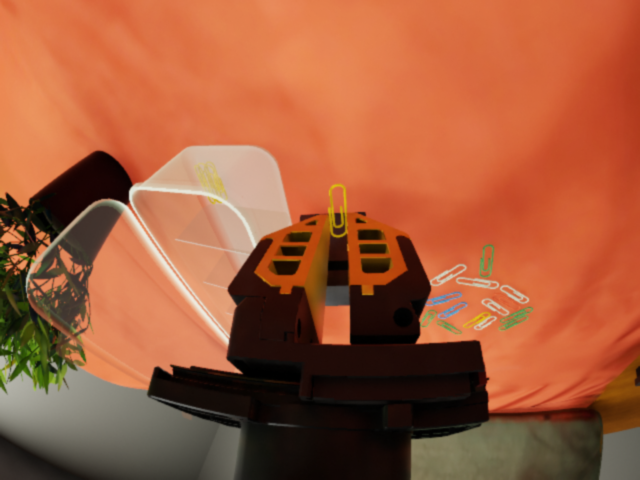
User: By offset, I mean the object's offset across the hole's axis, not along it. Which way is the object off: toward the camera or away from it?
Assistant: Away from the camera, 10 mm.
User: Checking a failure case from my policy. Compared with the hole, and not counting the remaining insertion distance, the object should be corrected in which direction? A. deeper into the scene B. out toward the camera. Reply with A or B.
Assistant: B
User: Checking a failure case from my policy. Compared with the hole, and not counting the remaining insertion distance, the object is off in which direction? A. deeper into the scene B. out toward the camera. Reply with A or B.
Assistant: A
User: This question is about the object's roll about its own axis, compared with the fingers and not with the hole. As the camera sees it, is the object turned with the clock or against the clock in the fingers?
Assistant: against
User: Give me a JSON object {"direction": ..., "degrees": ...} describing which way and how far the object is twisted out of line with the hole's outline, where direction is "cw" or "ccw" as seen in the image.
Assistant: {"direction": "ccw", "degrees": 12.1}
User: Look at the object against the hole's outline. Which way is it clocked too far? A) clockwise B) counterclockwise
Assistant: B
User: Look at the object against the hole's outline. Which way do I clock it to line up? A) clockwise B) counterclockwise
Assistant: A
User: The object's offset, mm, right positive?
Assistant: 2 mm
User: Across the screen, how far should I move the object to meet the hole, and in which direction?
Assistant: 2 mm to the left
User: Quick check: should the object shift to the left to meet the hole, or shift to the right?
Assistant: It should shift to the left.
